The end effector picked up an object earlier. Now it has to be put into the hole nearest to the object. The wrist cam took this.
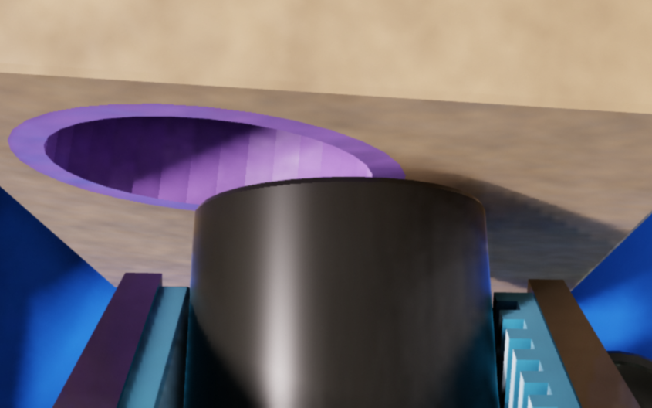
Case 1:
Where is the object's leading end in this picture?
(340, 211)
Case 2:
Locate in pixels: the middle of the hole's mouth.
(211, 168)
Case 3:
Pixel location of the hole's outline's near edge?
(205, 118)
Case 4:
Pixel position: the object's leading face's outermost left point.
(193, 211)
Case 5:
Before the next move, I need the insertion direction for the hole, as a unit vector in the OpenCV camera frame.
[0.05, -0.94, 0.33]
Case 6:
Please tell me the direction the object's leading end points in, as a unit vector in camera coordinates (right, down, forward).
[-0.03, -0.95, 0.31]
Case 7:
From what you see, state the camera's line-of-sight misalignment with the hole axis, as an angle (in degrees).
75
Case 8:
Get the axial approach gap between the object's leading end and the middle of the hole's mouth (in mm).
2
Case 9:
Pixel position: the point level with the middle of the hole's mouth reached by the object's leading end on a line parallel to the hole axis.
(342, 189)
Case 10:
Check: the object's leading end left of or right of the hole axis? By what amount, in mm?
13 mm right
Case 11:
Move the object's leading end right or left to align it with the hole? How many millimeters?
13 mm left
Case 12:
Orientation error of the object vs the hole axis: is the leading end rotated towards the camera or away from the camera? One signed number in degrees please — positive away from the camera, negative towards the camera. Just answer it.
-1
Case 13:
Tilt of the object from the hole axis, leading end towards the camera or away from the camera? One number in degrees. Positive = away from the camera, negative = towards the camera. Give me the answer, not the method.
-1
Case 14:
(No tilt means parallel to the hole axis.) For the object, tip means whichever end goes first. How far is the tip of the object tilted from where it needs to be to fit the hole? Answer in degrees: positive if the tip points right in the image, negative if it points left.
-5°
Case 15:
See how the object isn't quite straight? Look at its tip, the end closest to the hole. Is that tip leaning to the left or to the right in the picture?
Left
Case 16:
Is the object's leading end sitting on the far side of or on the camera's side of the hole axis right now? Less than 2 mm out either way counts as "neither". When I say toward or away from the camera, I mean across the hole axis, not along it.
far side
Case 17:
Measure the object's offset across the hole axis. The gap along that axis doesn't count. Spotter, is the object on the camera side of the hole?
No
